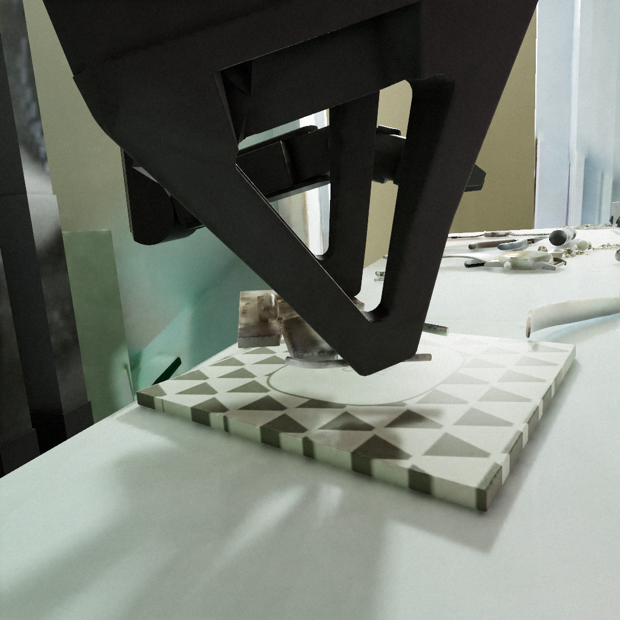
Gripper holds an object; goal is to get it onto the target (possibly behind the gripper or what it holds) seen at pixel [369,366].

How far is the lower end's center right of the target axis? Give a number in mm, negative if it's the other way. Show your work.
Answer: Lower end at (322, 327), target at (369, 366)
Gap along the axis ≈ 12.9 mm
Pushed straight on, it lands at (324, 372)
Its miss has a component of 44.3 px left
Scale that way ≈ 3.5 px/mm
Offset = 44.3 / 3.5 = 12.7 mm
Final answer: -12.7

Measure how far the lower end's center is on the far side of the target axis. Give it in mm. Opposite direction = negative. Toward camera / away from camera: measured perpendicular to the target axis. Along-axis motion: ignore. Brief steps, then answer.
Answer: Lower end at (322, 327), target at (369, 366)
Gap along the axis ≈ 12.9 mm
Pushed straight on, it lands at (324, 372)
Its miss has a component of 3.7 px toward the camera
Scale that way ≈ 1.07 px/mm
Offset = 3.7 / 1.07 = 3.5 mm
Final answer: -3.5

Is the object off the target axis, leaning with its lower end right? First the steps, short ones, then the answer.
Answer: Lower end at (322, 327)
10 mm back along its center line: (323, 294)
If it were straight, that would be at (320, 292)
The difference has a component of 3.7 px right
At about 3.66 px/mm, that's 3.7 / 3.66 = 1.0 mm
Its back end leans asin(1.0 / 10) = 6° that way, so its lower end points left
Final answer: No

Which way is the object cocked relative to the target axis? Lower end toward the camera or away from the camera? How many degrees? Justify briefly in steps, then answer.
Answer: If it were straight, the object would be seen about 77° from end-on
It's seen about 64° from end-on
Its back end leans 77 - 64 = 13° toward the camera, so its lower end points away from the camera
Final answer: Away, 13°

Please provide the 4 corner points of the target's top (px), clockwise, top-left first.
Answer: (128, 391), (326, 321), (583, 344), (486, 491)

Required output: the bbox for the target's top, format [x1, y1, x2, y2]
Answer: [128, 321, 583, 491]

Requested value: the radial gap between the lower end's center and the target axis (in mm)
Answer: 13.1 mm
